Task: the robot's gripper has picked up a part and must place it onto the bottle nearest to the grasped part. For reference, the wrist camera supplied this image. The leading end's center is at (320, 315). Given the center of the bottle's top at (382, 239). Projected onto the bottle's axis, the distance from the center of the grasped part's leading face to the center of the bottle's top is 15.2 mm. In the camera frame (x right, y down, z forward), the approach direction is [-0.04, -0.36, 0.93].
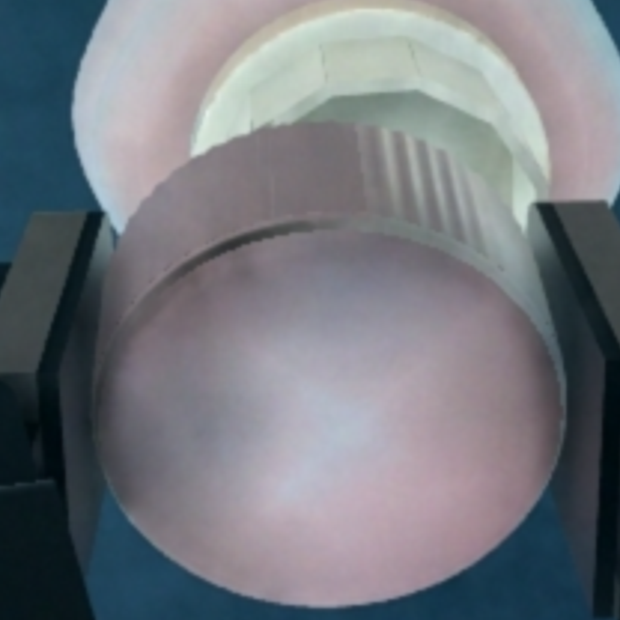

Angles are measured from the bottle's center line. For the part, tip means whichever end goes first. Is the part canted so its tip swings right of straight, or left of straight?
Right
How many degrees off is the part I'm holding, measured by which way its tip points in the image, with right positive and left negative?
2.1°
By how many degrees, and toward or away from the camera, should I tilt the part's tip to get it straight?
7.3 degrees, away from the camera.
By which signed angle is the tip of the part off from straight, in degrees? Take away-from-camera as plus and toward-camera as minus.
-7.3°
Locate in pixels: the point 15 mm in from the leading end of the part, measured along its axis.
(327, 412)
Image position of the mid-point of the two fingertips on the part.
(322, 325)
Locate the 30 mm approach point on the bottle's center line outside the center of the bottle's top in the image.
(413, 377)
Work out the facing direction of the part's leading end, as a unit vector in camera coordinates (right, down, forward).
[-0.02, -0.48, 0.88]
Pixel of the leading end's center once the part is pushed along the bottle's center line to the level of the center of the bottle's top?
(312, 250)
